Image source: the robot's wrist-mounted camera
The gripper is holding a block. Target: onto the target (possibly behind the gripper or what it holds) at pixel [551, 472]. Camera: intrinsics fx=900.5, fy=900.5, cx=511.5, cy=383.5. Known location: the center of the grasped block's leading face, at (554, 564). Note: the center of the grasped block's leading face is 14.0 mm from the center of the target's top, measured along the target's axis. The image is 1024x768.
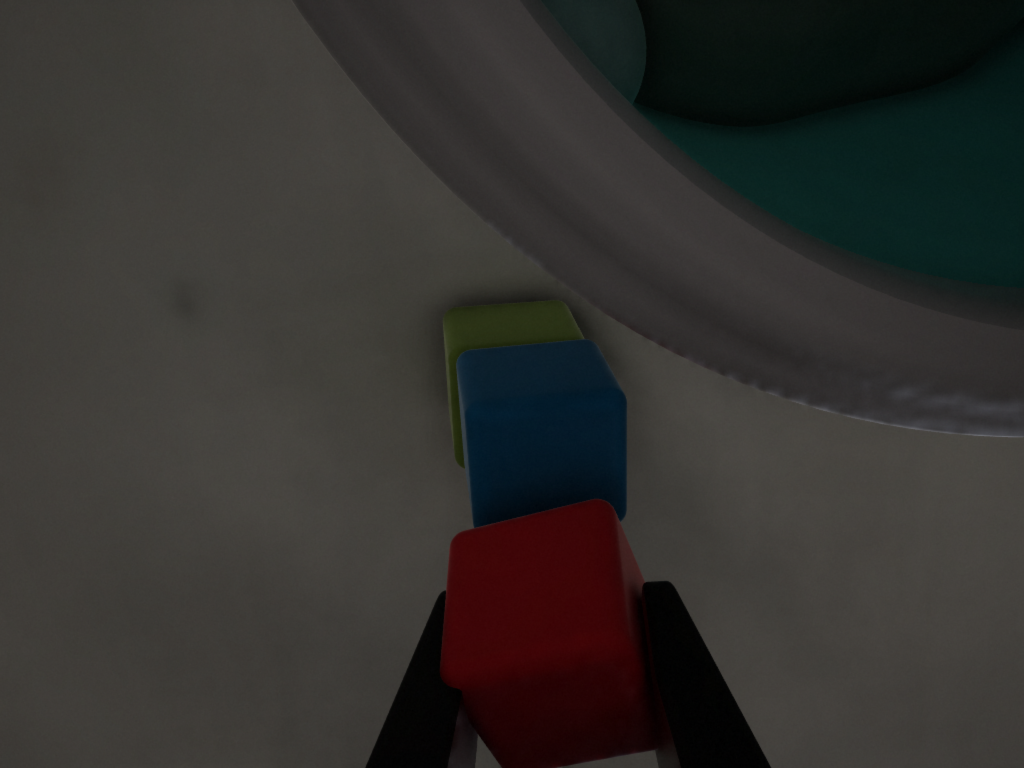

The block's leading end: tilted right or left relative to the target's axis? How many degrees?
10° right

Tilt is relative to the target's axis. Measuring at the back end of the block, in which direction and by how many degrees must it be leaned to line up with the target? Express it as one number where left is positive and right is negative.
-10°

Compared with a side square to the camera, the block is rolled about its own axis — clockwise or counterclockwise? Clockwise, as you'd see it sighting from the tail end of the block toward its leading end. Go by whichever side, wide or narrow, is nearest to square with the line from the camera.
counterclockwise

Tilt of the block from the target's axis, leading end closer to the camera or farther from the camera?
closer

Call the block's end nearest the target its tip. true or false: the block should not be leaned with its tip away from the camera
false

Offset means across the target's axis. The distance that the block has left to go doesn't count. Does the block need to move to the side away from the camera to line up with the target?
No

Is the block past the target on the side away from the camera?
Yes

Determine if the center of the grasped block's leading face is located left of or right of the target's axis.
left

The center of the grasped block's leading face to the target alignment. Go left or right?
right

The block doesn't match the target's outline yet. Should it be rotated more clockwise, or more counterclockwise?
It should be rotated more clockwise.

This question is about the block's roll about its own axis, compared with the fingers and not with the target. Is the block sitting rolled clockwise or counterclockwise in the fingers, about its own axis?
counterclockwise

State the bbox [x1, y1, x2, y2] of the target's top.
[468, 397, 627, 543]

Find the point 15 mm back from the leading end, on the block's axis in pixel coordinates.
(557, 647)

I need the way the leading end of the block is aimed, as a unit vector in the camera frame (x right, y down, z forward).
[0.01, -0.62, 0.78]

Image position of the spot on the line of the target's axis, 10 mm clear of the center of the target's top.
(561, 505)

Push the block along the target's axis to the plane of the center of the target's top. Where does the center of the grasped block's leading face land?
(540, 514)

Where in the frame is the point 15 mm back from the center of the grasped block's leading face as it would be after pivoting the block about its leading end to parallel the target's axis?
(571, 628)
